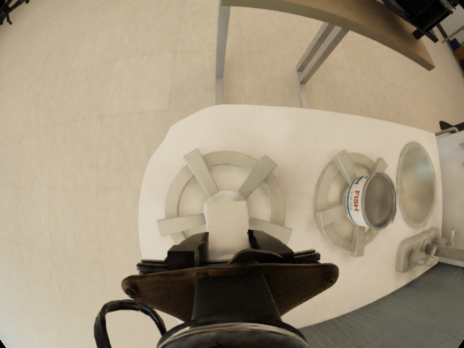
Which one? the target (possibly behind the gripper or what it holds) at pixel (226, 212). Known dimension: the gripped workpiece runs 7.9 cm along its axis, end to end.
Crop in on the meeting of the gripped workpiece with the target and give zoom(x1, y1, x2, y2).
zoom(180, 170, 280, 270)
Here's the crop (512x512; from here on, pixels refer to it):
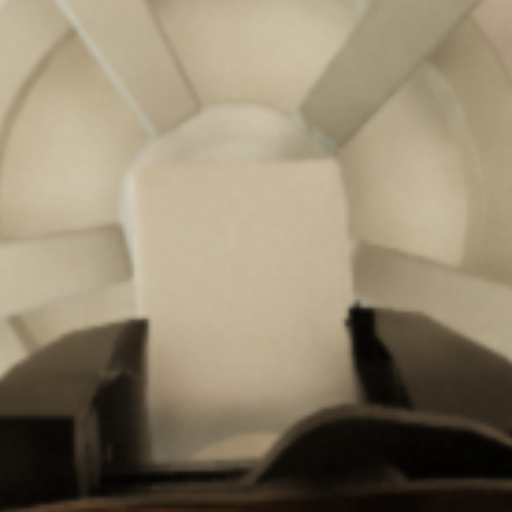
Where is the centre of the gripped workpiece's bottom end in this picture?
(238, 252)
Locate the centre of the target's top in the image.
(237, 218)
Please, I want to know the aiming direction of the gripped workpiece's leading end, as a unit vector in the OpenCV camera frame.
[-0.07, -0.31, 0.95]
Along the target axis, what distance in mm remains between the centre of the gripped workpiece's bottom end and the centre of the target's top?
Hard to tell from nearly end-on: probably 20 to 42 mm. A look from the side would settle it.
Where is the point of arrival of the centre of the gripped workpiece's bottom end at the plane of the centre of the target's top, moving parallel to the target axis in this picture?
(230, 239)
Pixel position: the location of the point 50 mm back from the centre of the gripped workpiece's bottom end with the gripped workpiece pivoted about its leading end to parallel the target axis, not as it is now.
(262, 297)
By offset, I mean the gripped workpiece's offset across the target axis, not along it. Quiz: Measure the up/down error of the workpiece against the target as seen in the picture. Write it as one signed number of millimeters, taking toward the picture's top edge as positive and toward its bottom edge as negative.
-4.3 mm
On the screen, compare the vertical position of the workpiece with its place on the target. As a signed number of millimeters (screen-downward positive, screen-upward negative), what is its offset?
+4.3 mm
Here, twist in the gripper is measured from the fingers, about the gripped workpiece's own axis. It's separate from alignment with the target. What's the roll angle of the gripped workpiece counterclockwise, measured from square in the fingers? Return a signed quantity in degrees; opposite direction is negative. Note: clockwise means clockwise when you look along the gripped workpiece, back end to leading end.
-1.7
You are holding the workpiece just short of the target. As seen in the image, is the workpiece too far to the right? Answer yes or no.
No
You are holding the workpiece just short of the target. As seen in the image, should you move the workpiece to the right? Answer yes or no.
Yes
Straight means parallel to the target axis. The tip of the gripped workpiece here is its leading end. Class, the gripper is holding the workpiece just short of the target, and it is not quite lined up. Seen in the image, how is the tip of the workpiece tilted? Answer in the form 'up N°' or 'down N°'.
up 24.4°
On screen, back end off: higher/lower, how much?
Lower, 24.4°
